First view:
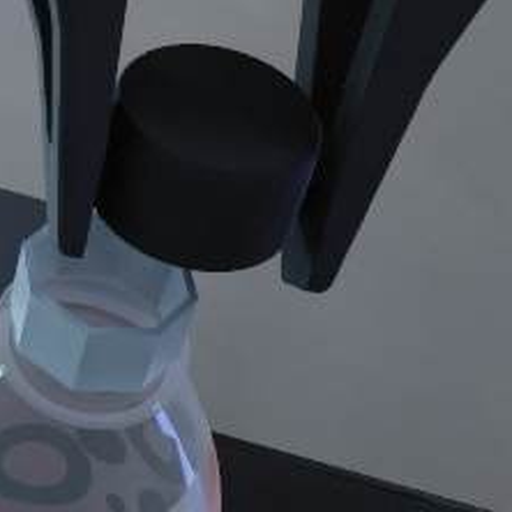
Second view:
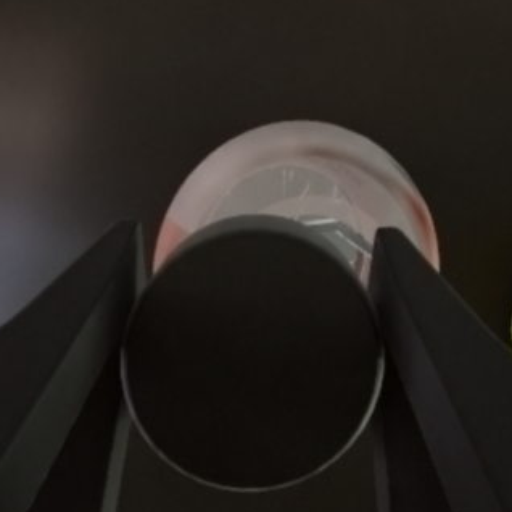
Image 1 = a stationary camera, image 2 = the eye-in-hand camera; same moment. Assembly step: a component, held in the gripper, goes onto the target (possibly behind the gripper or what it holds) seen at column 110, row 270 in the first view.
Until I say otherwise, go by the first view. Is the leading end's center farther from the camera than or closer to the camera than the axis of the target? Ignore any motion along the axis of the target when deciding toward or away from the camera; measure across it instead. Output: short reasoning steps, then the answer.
Leading end at [190, 195], target at [110, 270]
Gap along the axis ≈ 15.6 mm
Pushed straight on, it lands at [166, 270]
Its miss has a component of 16.5 px farther from the camera
Scale that way ≈ 4.58 px/mm
Offset = 16.5 / 4.58 = 3.6 mm
=> farther
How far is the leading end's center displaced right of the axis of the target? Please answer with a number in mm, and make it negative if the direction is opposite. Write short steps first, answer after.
Leading end at [190, 195], target at [110, 270]
Gap along the axis ≈ 15.6 mm
Pushed straight on, it lands at [166, 270]
Its miss has a component of 53.5 px right
Scale that way ≈ 6.72 px/mm
Offset = 53.5 / 6.72 = 8.0 mm
=> 8.0
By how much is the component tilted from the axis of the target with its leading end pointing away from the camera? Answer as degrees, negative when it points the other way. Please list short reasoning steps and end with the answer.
Leading end at [190, 195]
10 mm back along its center line: [206, 140]
If it were straight, that would be at [206, 143]
The difference has a component of 3.0 px farther from the camera
At about 4.41 px/mm, that's 3.0 / 4.41 = 0.7 mm
Its back end leans asin(0.7 / 10) = 4° that way, so its leading end points closer to the camera
=> -4
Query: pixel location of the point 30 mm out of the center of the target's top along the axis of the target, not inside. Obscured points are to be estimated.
[153, 118]
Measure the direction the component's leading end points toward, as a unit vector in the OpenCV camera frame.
[-0.12, 0.79, 0.60]
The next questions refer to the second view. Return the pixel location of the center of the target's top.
[313, 309]
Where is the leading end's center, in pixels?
[253, 336]
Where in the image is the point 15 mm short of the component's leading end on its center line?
[252, 367]
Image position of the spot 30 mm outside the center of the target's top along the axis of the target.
[330, 345]
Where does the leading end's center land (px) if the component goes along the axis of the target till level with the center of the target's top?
[254, 318]
